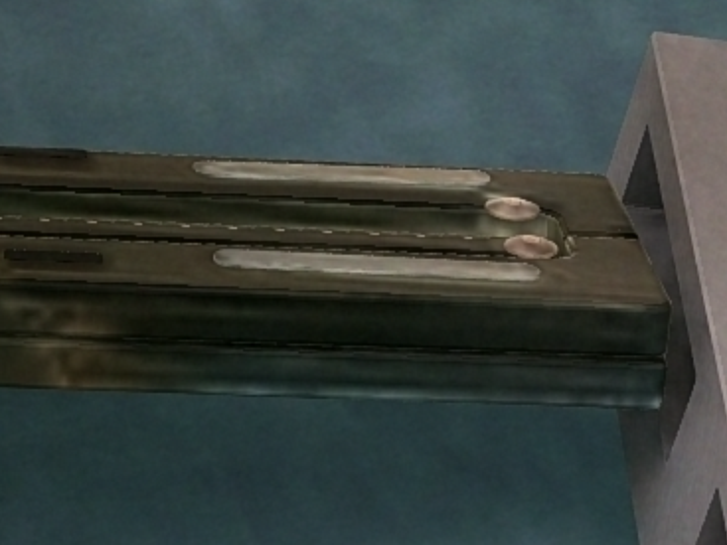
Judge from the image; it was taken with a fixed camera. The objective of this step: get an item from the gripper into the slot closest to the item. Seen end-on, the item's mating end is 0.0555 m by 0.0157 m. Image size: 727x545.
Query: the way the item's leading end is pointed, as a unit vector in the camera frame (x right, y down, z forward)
[0.98, 0.04, 0.19]

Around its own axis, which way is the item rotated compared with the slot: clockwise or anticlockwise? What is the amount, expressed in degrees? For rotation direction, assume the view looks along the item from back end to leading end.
anticlockwise, 20°

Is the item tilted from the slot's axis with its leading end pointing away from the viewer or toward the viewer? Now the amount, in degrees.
toward, 3°

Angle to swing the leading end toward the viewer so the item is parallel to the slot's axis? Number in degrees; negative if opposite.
-3

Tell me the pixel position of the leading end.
[635, 287]

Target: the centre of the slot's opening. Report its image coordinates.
[656, 288]

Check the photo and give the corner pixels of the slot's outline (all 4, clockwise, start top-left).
[647, 122], [697, 378], [666, 464], [619, 206]

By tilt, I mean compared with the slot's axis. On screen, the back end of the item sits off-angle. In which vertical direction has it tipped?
Down

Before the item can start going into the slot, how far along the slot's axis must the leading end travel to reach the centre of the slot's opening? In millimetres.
3.1 mm

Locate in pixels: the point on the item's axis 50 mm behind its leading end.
[289, 273]

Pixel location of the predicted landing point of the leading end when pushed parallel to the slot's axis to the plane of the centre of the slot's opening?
[656, 290]
